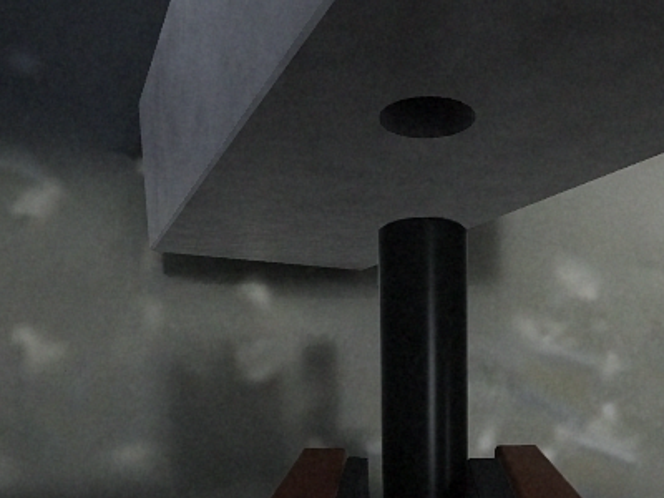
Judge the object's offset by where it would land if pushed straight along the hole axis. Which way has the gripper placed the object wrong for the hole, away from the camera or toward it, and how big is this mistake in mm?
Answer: Toward the camera, 5.9 mm.
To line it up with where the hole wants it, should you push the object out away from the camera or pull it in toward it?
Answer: Push out
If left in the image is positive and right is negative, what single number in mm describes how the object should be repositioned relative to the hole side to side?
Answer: -0.6 mm
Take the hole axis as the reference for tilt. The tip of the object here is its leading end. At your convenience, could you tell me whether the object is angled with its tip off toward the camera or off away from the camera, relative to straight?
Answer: Away
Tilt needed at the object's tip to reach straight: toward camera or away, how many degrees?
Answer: Toward, 2°
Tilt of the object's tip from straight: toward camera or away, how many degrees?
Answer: Away, 2°
